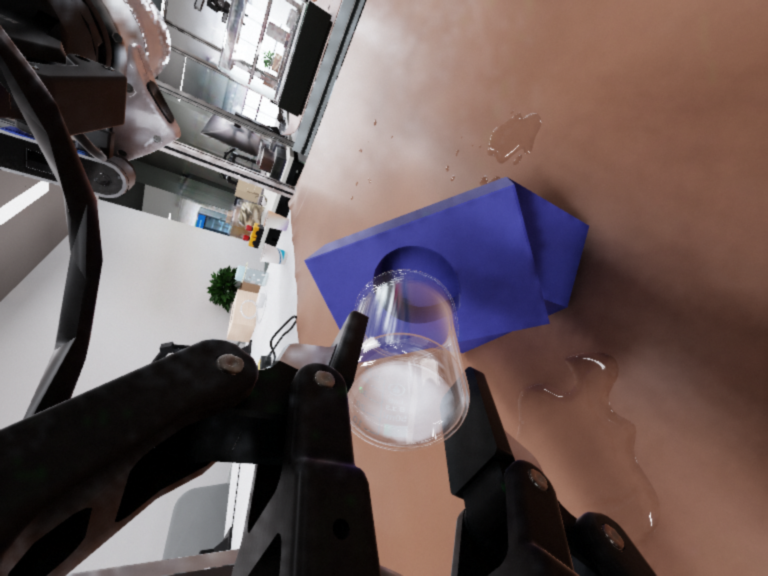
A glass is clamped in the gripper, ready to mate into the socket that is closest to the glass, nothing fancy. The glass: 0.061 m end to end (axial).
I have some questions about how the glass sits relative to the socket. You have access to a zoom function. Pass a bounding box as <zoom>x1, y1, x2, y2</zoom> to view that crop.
<zoom>290, 170, 590, 470</zoom>
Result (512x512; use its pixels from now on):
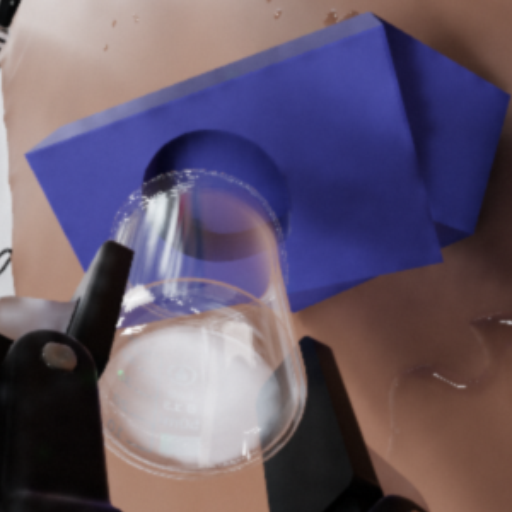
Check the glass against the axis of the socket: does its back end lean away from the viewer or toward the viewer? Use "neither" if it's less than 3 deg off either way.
Toward
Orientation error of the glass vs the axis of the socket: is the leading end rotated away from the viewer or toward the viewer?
Away
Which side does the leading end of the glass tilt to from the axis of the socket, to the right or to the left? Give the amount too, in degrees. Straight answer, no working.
8 deg left
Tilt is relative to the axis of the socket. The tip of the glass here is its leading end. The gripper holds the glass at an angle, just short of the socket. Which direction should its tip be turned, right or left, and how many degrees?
Right, 8 degrees
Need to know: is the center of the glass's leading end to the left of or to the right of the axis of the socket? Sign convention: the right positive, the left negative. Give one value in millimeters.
0
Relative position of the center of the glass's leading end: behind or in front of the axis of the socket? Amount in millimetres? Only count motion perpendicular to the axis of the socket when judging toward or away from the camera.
0 mm
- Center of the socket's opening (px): [217, 203]
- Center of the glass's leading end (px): [201, 252]
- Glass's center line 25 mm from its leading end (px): [200, 302]
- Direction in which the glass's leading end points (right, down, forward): [0.08, -0.40, 0.91]
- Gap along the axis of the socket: 34 mm
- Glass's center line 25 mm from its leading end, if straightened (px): [184, 303]
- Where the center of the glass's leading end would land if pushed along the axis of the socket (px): [216, 202]
